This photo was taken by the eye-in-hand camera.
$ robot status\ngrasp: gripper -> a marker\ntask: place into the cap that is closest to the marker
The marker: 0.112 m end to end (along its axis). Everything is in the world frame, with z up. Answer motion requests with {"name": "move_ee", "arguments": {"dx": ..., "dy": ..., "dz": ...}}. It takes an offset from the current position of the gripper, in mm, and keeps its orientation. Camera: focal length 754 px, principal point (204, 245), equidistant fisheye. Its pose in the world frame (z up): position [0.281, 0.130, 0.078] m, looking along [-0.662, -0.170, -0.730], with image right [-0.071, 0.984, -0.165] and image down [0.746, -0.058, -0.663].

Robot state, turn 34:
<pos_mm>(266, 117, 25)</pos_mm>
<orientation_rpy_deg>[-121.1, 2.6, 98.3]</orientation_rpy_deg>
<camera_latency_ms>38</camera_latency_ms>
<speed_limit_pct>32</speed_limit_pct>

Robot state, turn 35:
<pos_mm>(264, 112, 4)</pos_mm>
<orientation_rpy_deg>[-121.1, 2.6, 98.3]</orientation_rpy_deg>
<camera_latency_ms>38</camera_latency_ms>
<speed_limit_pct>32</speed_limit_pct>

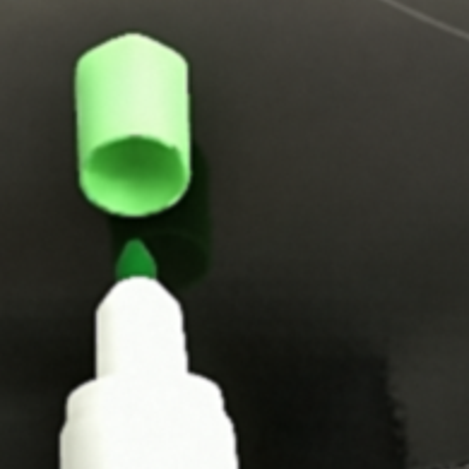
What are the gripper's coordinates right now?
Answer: (264, 112, 4)

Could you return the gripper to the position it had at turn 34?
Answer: {"name": "move_ee", "arguments": {"dx": 2, "dy": 5, "dz": 21}}

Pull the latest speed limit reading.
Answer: 32%

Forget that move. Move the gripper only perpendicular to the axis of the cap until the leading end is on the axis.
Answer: {"name": "move_ee", "arguments": {"dx": 0, "dy": -1, "dz": -7}}
